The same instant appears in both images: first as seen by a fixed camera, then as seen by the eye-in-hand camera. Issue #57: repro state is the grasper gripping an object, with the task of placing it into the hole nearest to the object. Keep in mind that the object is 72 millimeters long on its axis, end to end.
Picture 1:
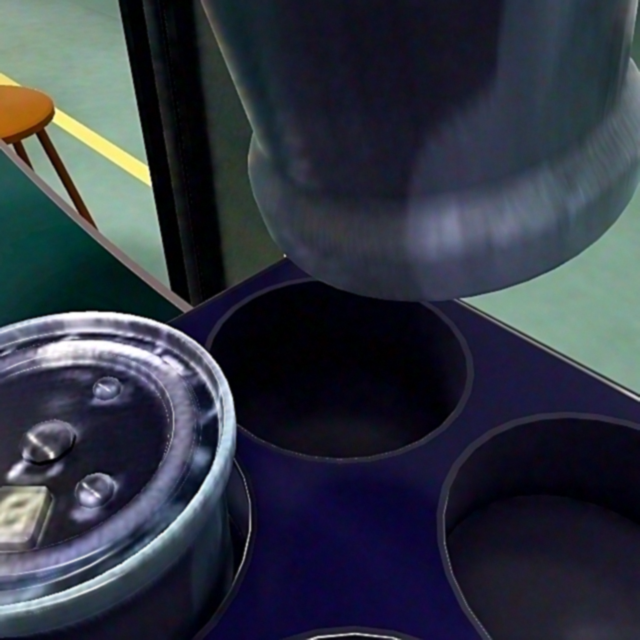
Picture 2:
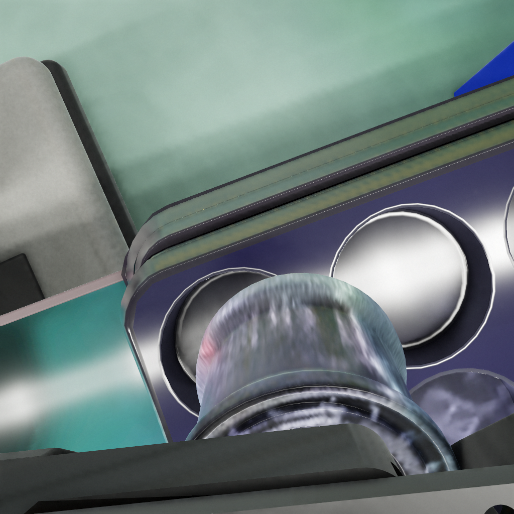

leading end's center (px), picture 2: (299, 365)
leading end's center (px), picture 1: (439, 166)
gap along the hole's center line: 70 mm
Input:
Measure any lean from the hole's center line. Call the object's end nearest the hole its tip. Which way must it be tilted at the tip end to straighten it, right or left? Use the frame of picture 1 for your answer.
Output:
left
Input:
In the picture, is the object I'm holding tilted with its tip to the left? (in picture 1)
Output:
No
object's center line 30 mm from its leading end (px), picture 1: (419, 14)
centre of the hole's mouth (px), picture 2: (238, 347)
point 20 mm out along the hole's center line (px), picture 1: (338, 301)
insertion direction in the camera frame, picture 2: [0.04, -0.05, 1.00]
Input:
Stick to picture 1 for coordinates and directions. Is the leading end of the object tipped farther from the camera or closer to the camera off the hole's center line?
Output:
farther
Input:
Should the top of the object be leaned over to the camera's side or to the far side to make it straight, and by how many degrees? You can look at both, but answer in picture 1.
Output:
To the far side, 10 degrees.
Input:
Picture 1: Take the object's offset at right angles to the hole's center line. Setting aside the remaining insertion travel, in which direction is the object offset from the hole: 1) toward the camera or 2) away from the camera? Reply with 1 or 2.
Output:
1
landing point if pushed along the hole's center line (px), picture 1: (407, 410)
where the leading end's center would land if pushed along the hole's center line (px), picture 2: (295, 331)
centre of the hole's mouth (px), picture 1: (336, 355)
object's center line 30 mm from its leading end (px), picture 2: (304, 414)
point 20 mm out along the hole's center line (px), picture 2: (235, 356)
